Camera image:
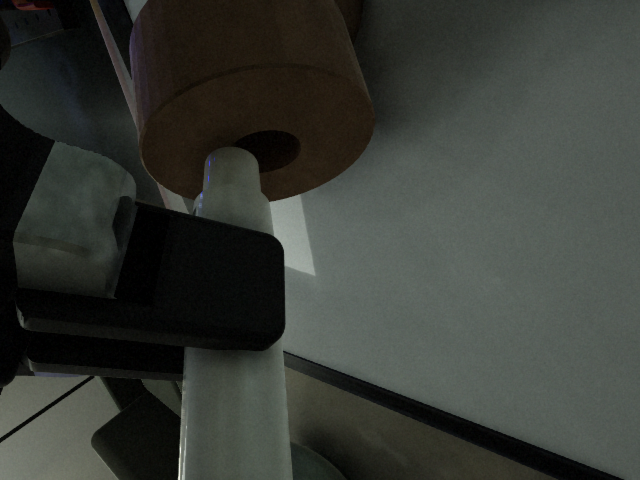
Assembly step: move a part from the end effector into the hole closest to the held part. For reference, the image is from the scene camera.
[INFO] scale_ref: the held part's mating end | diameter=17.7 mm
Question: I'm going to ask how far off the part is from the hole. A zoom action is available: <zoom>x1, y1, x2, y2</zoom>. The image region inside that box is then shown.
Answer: <zoom>30, 0, 410, 380</zoom>
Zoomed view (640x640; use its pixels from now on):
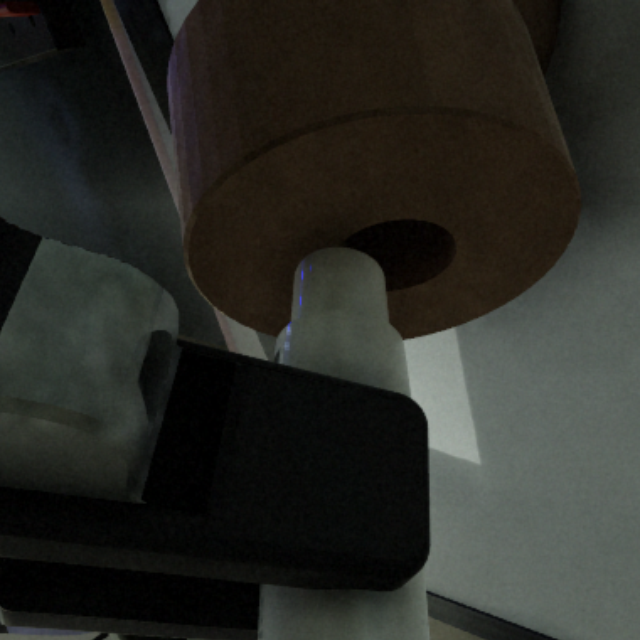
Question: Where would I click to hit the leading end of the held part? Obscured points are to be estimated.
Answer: (340, 276)
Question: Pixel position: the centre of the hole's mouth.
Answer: (395, 258)
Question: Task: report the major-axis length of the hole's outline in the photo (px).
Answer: 126
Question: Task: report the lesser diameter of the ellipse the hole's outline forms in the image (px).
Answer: 69
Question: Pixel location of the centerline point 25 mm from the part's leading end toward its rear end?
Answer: (342, 417)
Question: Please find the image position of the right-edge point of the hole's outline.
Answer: (456, 248)
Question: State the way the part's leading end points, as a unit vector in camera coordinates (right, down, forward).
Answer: [-0.13, -0.84, 0.53]
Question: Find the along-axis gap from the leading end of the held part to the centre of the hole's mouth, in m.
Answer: 0.0042
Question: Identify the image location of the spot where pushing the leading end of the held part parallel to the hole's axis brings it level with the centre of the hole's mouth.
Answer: (335, 252)
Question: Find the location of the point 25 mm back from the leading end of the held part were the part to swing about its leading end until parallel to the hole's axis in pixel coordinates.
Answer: (368, 431)
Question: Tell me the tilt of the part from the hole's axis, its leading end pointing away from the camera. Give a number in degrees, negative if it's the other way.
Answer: 13
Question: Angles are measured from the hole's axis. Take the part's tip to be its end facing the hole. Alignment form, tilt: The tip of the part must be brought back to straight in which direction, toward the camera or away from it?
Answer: The tip must be brought back 13° toward the camera.
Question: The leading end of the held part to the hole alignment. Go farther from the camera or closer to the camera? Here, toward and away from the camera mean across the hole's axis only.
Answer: farther
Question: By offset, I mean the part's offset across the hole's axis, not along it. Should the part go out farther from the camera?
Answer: Yes
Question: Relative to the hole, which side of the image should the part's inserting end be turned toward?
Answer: Left
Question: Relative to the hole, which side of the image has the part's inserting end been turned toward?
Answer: Right
